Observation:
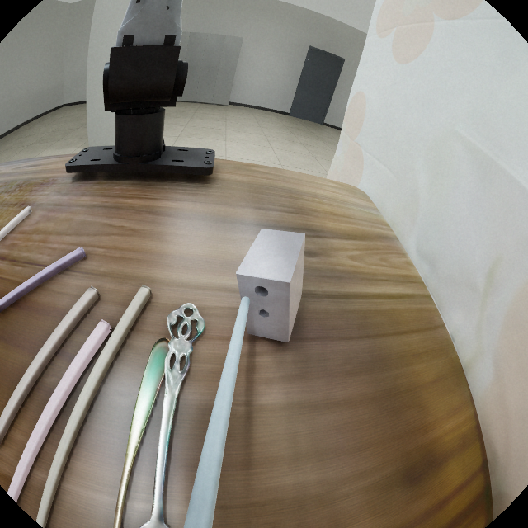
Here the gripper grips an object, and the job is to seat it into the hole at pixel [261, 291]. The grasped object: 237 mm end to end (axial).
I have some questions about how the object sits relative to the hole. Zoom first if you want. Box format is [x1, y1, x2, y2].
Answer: [180, 240, 280, 340]
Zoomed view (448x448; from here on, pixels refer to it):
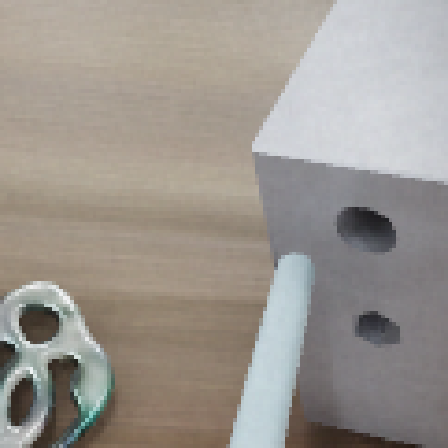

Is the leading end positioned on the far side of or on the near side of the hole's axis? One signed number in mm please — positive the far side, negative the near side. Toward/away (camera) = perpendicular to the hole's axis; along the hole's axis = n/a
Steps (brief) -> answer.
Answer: Leading end at (297, 265), hole at (365, 230)
Gap along the axis ≈ 4.6 mm
Pushed straight in, it lands at (311, 236)
Its miss has a component of 27.4 px to the far side
Scale that way ≈ 5.65 px/mm
Offset = 27.4 / 5.65 = 4.8 mm
So: 4.8

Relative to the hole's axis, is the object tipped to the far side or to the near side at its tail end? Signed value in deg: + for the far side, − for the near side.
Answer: -19

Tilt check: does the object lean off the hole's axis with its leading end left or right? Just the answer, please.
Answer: left
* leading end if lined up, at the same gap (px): (352, 261)
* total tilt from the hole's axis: 21°
